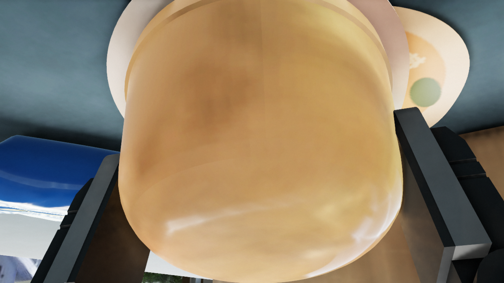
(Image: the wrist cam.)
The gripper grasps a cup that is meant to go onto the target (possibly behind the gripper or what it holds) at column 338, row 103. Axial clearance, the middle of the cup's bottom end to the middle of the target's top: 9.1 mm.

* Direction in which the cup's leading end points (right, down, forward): [-0.01, -0.78, 0.63]
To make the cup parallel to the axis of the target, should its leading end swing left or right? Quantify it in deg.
2° right
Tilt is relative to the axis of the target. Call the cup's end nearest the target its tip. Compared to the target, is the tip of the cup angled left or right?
Left.
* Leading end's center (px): [265, 99]
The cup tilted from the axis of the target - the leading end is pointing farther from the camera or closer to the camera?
Farther
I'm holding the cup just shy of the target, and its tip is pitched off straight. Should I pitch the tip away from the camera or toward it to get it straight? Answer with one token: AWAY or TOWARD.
TOWARD
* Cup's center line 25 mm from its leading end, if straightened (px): [268, 174]
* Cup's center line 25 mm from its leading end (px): [268, 165]
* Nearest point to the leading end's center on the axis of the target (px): [341, 125]
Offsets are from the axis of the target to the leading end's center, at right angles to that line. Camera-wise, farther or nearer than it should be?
Nearer
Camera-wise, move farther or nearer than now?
Farther
